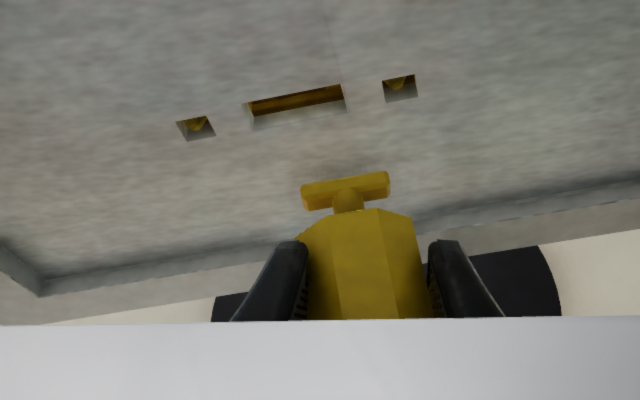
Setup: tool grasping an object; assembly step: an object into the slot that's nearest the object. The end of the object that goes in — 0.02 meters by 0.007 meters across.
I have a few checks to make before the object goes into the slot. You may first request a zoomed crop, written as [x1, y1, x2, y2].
[180, 70, 490, 380]
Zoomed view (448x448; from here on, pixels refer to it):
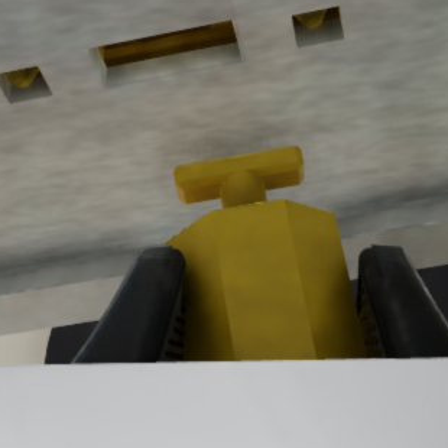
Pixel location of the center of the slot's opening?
(167, 57)
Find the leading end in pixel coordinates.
(237, 162)
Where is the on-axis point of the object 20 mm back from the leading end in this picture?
(258, 279)
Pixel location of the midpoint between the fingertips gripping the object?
(271, 300)
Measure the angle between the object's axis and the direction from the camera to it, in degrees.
61
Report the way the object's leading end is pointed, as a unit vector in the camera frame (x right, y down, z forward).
[-0.14, -0.87, 0.47]
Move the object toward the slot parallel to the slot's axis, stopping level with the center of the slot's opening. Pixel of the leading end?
(231, 109)
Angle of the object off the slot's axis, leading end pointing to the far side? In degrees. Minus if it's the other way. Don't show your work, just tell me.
-7
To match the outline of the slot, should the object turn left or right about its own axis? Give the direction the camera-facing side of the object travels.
Left
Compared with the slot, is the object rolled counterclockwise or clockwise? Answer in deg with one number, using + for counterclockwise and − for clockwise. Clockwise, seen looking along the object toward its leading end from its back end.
-6
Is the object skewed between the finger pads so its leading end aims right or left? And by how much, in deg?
9° left
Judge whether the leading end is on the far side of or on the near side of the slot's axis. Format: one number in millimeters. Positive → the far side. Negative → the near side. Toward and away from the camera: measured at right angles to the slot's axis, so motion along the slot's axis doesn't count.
14.0
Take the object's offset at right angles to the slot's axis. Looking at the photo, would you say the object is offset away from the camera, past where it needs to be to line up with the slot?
Yes
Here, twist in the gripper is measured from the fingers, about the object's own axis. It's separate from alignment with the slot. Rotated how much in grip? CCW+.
+2°
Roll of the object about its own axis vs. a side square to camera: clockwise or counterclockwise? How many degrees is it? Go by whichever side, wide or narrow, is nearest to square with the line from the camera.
1° clockwise
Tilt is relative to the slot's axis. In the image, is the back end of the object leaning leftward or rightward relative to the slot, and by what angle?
Rightward, 4°
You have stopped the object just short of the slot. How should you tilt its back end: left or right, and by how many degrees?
Left, 4°
